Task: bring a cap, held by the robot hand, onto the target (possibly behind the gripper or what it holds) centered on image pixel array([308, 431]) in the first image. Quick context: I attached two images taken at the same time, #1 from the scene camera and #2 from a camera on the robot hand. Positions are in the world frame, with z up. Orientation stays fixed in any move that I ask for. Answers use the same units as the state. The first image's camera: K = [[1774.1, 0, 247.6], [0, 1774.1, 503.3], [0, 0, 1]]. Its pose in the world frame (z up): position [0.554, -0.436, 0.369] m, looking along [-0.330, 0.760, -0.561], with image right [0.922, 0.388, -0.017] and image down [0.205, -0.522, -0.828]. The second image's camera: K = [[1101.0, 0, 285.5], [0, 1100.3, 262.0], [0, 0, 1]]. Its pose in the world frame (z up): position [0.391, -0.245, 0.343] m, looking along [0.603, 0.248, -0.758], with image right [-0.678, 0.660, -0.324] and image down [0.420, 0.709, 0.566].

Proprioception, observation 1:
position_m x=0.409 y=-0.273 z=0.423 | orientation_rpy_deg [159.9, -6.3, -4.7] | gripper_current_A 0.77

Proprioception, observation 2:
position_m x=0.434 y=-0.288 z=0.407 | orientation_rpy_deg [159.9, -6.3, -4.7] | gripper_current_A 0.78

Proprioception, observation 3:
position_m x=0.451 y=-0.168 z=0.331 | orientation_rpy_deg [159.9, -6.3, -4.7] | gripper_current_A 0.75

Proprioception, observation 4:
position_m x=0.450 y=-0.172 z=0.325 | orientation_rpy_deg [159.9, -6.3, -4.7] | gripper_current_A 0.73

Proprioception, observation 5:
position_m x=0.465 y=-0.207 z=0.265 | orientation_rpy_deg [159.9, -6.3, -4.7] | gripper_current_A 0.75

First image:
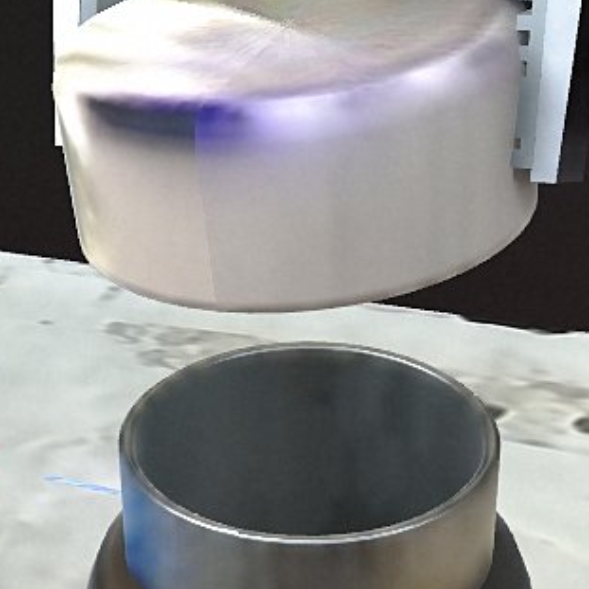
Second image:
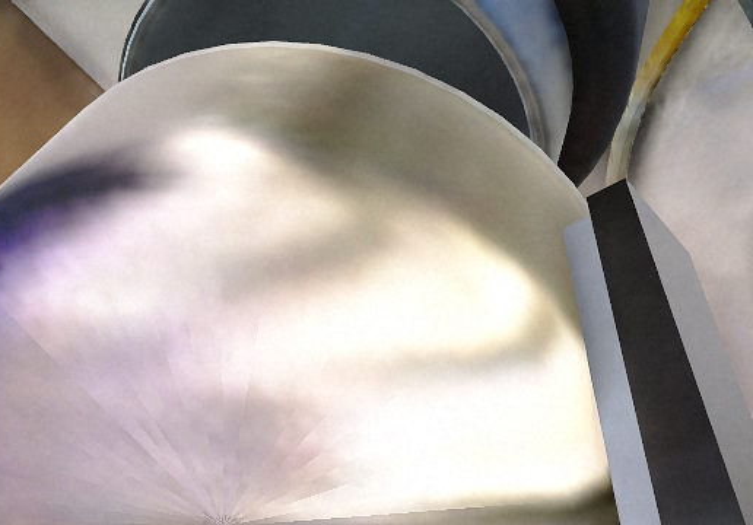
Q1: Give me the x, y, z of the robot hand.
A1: x=0.465 y=-0.207 z=0.265
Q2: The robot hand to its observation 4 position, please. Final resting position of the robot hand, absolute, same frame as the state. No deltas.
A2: x=0.450 y=-0.172 z=0.325
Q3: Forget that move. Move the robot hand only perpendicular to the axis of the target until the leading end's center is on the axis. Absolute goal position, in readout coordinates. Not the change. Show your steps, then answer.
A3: Now at x=0.465 y=-0.207 z=0.265
Move by x=0.004 y=-0.009 z=0.000
x: 0.465 + 0.004 = 0.469
y: -0.207 - 0.009 = -0.216
z: 0.265 + 0.000 = 0.265
Final answer: x=0.469 y=-0.216 z=0.265
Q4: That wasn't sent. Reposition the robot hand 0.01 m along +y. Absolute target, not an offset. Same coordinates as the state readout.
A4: x=0.465 y=-0.197 z=0.265
